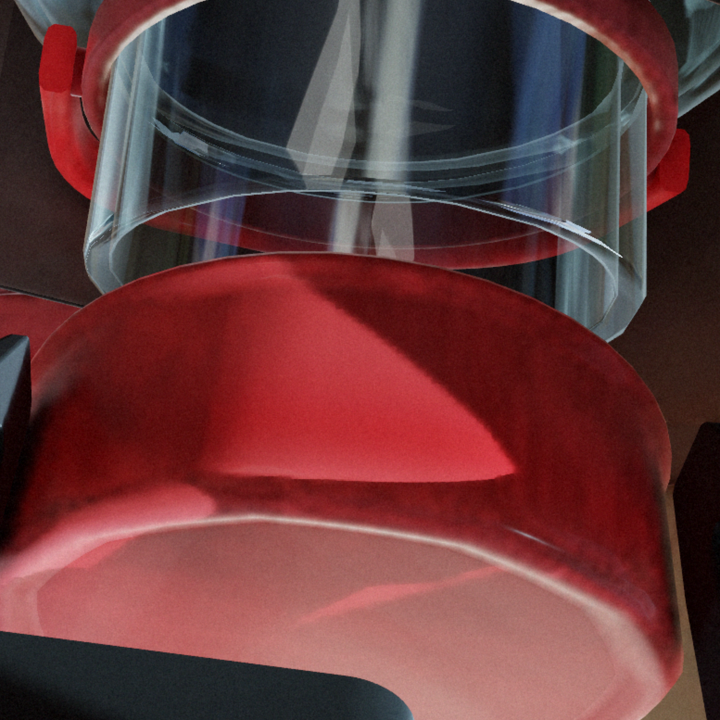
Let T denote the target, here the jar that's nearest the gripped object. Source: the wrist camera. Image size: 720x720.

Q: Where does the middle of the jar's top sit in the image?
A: (354, 305)
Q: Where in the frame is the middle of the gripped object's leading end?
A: (332, 464)
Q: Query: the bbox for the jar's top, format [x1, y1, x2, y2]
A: [84, 189, 644, 377]
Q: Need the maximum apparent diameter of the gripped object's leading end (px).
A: 651 px
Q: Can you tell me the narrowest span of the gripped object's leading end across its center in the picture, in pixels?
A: 346 px
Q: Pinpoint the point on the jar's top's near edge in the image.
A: (365, 189)
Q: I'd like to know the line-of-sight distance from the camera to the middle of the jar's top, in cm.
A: 19.3 cm
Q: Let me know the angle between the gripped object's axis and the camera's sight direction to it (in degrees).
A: 59°
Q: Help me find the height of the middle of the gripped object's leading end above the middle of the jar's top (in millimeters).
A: 29 mm
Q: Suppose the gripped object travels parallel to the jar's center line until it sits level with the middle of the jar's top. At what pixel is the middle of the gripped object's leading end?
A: (346, 305)
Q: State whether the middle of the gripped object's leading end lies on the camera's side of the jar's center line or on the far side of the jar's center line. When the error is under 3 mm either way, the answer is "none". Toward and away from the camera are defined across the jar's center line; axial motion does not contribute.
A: none
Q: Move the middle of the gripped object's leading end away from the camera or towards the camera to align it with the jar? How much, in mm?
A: 0 mm
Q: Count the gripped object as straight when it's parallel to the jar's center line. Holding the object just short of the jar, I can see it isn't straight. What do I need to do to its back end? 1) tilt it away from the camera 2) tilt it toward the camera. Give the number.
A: 1
